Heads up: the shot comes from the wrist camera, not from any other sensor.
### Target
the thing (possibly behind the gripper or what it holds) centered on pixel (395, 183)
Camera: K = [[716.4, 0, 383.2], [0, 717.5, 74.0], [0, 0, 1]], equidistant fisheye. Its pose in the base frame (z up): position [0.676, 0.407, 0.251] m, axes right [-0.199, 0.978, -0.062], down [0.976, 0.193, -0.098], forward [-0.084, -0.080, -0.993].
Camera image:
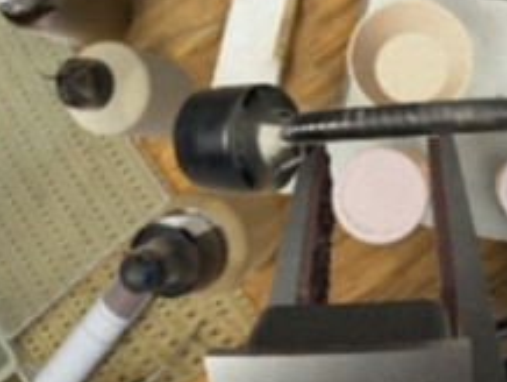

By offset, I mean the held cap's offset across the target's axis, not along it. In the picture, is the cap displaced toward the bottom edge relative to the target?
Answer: Yes

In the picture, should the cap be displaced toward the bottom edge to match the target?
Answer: No

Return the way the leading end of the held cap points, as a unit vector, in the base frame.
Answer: [0.14, 0.03, -0.99]

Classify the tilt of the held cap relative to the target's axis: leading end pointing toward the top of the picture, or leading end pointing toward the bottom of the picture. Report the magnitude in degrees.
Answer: Can't tell exactly from this view: somewhere between 3.0 deg down and 31.0 deg down. A closer look or another angle would help.

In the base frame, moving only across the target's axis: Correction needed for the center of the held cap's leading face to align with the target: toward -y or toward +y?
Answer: +y

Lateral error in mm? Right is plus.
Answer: -2.3 mm

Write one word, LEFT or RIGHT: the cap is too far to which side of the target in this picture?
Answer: LEFT

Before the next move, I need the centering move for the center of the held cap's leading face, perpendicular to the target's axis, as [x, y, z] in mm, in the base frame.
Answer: [-2.1, 1.9, 0.0]

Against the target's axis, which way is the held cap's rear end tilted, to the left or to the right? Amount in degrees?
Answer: Unclear from this view: somewhere between 6.0 deg left and 22.0 deg right. I'd look again from closer, or from another side.

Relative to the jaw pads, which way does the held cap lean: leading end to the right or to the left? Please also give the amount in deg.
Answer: 0.4 deg right

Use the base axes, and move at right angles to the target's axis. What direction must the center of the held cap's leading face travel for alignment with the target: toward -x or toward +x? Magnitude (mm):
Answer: 2.1 mm -x

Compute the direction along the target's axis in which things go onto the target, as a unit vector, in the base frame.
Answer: [0.00, 0.00, -1.00]
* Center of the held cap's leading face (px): [380, 196]
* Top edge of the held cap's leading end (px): [381, 149]
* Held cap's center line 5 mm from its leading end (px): [379, 195]
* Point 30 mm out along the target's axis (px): [390, 189]

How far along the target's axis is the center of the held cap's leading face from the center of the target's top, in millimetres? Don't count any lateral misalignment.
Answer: Hard to tell from nearly end-on: probably 17 to 39 mm. A side view would help.
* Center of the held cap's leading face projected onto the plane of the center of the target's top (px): [388, 188]
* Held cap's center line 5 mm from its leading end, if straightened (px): [379, 198]
